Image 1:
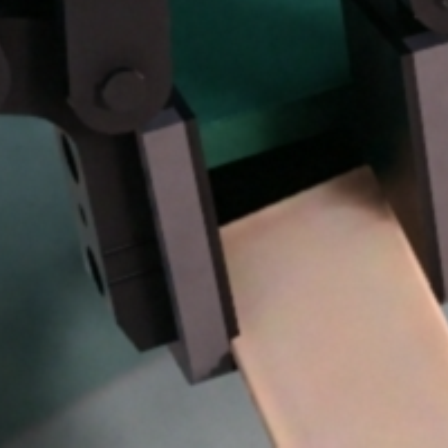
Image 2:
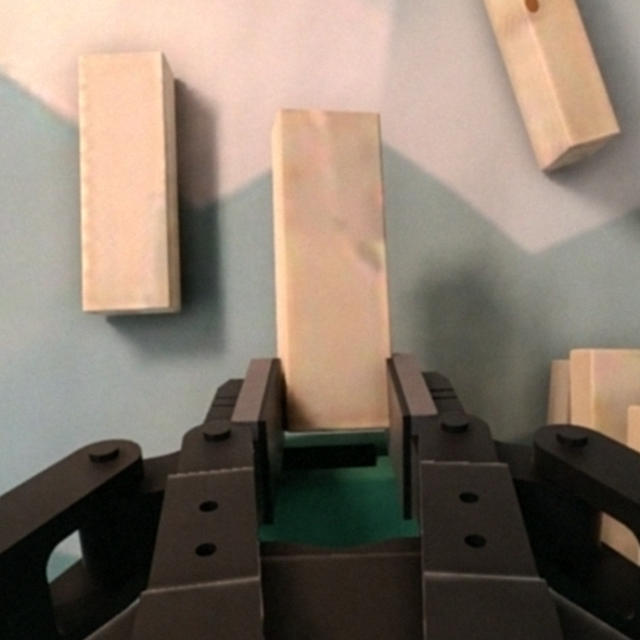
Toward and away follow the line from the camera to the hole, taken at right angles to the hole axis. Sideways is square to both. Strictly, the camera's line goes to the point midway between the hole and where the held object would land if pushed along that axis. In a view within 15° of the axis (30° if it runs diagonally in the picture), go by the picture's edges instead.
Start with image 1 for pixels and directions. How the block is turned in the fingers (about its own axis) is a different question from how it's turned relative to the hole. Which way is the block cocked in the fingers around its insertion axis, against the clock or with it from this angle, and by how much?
Against the clock, 11°

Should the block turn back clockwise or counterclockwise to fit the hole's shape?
clockwise

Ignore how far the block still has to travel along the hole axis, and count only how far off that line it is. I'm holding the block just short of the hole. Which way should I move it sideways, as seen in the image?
Right.

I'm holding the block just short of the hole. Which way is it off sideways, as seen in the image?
Left.

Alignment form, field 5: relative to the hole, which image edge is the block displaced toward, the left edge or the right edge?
Left edge

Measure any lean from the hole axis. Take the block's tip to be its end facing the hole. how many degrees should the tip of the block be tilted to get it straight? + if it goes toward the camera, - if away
-14°

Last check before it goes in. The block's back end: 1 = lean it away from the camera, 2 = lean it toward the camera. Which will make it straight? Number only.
2
